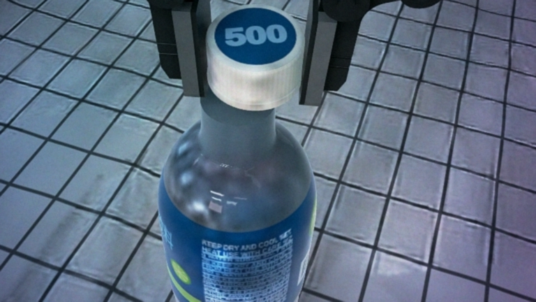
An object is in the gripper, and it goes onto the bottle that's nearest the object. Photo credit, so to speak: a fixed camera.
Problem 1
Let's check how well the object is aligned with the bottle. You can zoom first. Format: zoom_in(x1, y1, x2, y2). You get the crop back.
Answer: zoom_in(160, 10, 340, 190)
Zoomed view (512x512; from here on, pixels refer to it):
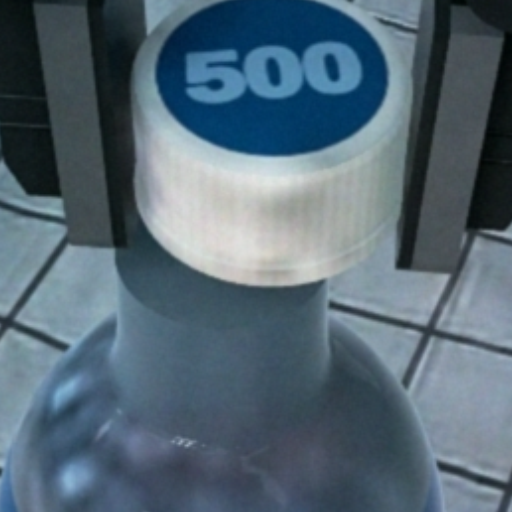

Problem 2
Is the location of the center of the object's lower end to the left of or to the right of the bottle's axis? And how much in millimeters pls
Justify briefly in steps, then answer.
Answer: Bottom at (270, 182), bottle at (223, 252)
Gap along the axis ≈ 6.3 mm
Pushed straight on, it lands at (268, 223)
Its miss has a component of 45.2 px to the right
Scale that way ≈ 8.54 px/mm
Offset = 45.2 / 8.54 = 5.3 mm
=> Right, 5.3 mm

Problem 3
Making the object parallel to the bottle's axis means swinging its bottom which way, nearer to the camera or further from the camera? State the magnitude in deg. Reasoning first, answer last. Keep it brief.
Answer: Bottom at (270, 182)
10 mm back along its center line: (271, 120)
If it were straight, that would be at (272, 113)
The difference has a component of 6.6 px nearer to the camera
At about 5.64 px/mm, that's 6.6 / 5.64 = 1.2 mm
Its tail end leans asin(1.2 / 10) = 7° that way, so its bottom points further from the camera
=> Nearer, 7°

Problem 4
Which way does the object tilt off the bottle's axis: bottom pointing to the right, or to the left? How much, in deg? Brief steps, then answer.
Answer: Bottom at (270, 182)
10 mm back along its center line: (271, 120)
If it were straight, that would be at (272, 113)
The difference has a component of 1.1 px to the left
At about 9.07 px/mm, that's 1.1 / 9.07 = 0.1 mm
Its tail end leans asin(0.1 / 10) = 1° that way, so its bottom points to the right
=> Right, 1°

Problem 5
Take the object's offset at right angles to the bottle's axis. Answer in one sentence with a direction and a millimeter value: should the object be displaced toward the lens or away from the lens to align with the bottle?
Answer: It should be displaced 5.1 mm toward the lens.

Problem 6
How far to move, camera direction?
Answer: 5.1 mm toward the camera.
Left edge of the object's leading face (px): (134, 180)
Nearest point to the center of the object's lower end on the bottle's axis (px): (223, 211)
